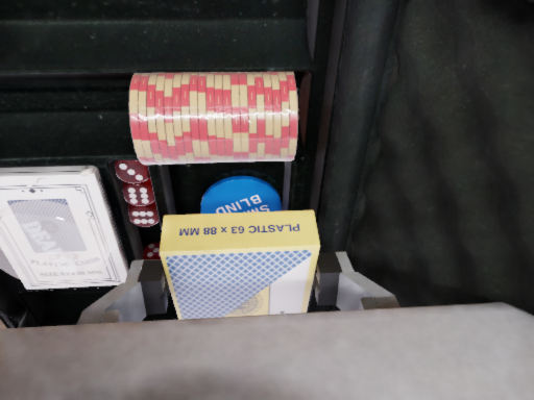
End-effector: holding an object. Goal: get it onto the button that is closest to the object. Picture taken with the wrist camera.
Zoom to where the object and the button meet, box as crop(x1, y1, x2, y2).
crop(70, 100, 350, 380)
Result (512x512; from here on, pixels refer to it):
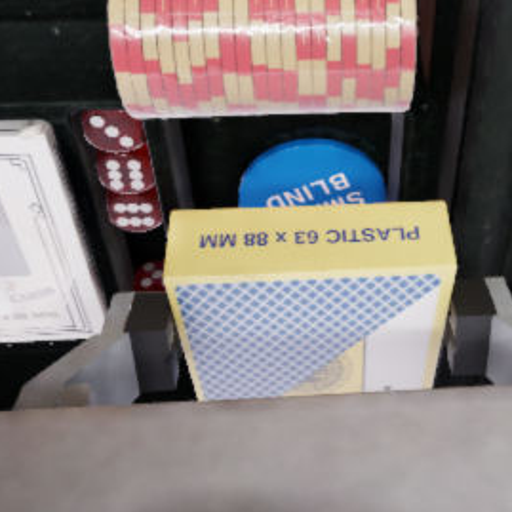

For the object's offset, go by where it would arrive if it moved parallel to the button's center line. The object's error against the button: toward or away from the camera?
Toward

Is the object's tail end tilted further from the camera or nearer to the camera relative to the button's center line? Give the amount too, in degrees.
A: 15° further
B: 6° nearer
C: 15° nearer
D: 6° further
D

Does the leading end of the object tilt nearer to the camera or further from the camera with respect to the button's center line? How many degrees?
nearer, 6°

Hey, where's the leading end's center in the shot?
(313, 308)

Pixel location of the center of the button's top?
(313, 202)

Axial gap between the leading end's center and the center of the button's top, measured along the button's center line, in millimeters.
47.3 mm

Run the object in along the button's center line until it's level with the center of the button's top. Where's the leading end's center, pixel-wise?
(309, 193)

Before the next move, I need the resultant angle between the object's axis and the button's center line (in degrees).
6°
